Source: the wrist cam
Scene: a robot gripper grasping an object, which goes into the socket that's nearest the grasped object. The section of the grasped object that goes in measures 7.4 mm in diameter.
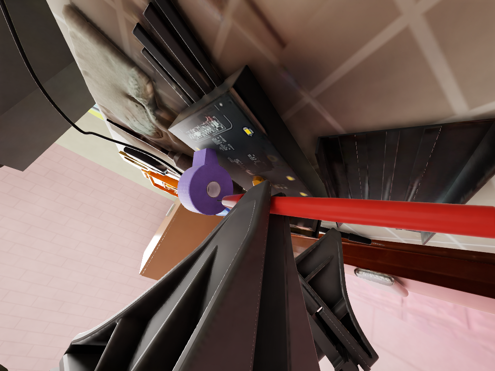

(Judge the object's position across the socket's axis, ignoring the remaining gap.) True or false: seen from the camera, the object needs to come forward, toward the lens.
True

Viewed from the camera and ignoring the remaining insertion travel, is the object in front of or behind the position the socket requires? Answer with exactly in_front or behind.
behind

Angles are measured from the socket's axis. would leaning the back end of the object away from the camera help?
yes

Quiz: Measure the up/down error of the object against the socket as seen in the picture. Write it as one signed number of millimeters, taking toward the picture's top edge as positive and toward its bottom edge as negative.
-8 mm
